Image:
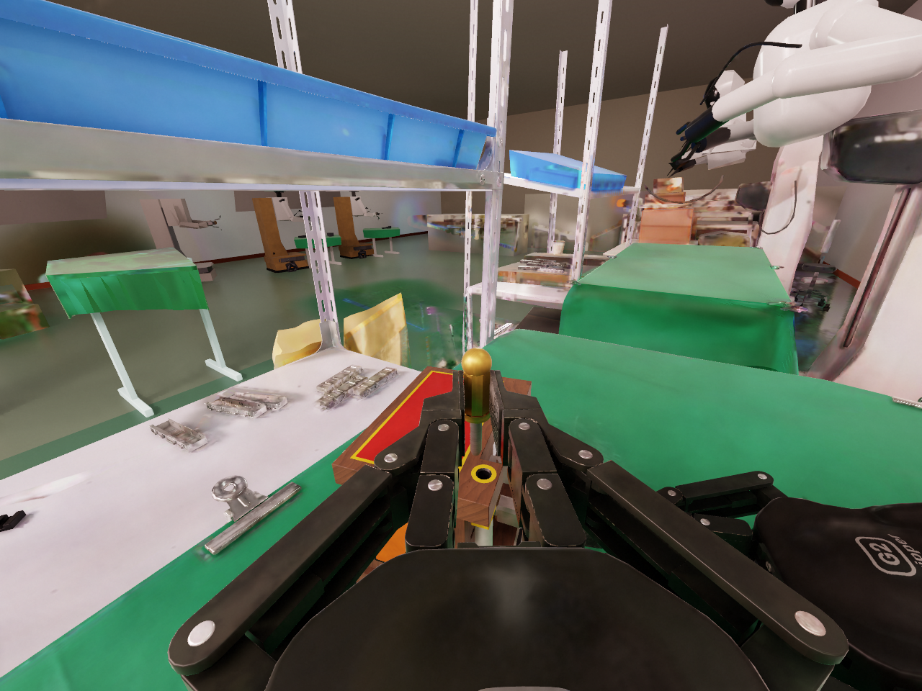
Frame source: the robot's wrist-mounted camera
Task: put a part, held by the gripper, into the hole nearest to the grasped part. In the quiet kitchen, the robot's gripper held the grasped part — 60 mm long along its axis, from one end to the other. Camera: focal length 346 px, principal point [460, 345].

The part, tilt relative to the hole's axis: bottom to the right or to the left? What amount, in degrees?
left, 1 deg
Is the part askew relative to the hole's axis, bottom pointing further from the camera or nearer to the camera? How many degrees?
further, 1 deg
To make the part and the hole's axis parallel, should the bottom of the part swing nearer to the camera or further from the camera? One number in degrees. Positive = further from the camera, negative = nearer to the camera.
-1
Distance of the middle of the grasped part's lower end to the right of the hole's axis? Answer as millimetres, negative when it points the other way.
-4.1
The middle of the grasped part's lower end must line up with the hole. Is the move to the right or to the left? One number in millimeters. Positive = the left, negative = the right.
-4.1
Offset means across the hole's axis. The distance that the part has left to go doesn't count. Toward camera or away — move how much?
5.6 mm toward the camera.
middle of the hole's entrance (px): [483, 473]
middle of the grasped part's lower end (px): [475, 453]
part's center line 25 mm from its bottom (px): [476, 413]
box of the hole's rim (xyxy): [476, 468, 490, 478]
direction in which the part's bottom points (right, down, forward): [0.01, 0.91, 0.42]
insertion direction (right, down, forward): [0.02, 0.92, 0.39]
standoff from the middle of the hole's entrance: 8.1 mm
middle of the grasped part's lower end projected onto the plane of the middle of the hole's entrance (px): [475, 465]
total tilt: 2 deg
